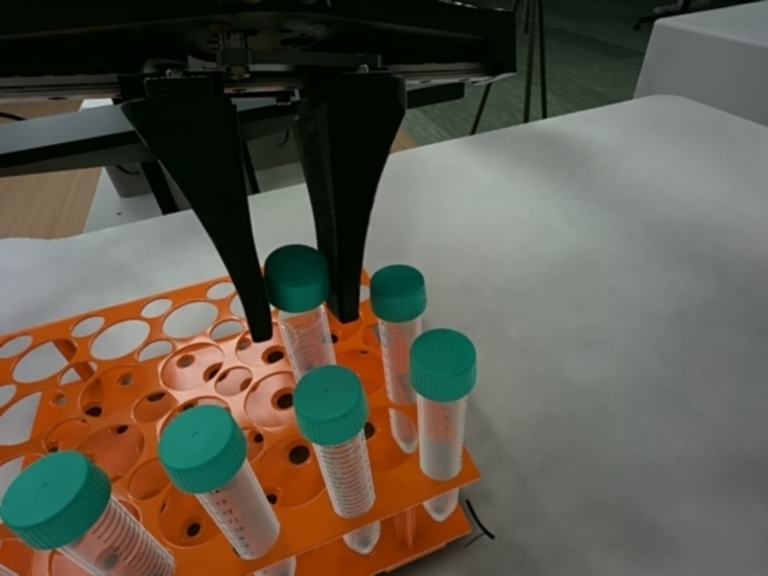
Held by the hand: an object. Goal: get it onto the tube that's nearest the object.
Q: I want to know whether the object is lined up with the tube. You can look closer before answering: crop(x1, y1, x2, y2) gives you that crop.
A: crop(250, 240, 350, 340)
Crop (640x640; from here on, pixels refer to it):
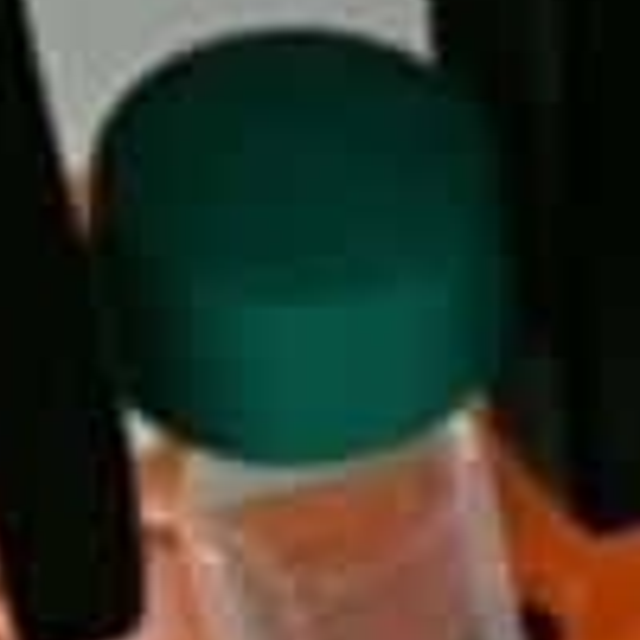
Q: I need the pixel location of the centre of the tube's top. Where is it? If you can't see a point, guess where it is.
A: (329, 478)
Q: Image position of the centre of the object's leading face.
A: (300, 310)
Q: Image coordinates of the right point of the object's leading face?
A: (502, 280)
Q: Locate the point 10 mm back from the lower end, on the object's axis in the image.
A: (297, 175)
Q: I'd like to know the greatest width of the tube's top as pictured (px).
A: 313 px
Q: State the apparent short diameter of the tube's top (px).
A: 205 px
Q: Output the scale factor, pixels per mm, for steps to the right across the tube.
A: 19.1
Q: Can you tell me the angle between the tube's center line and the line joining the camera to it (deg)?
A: 48 degrees
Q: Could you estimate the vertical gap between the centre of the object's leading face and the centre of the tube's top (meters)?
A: 0.0095 m
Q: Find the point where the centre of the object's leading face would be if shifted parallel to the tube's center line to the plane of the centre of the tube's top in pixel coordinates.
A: (334, 443)
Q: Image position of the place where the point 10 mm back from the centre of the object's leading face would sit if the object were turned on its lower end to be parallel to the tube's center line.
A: (261, 157)
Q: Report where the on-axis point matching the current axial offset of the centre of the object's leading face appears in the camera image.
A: (294, 345)
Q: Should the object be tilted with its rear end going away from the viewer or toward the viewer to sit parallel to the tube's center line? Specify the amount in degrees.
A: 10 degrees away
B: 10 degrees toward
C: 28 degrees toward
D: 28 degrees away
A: A
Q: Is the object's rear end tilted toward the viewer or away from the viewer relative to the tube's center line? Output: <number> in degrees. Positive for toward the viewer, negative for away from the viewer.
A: +10
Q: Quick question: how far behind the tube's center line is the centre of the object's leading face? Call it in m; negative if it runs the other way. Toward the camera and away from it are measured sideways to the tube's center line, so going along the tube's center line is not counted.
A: +0.0026
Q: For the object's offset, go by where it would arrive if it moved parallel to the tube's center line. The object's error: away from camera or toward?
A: Away from the camera.
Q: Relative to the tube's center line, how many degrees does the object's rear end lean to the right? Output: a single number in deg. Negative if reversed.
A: +8
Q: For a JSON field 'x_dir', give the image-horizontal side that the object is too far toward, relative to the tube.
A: right
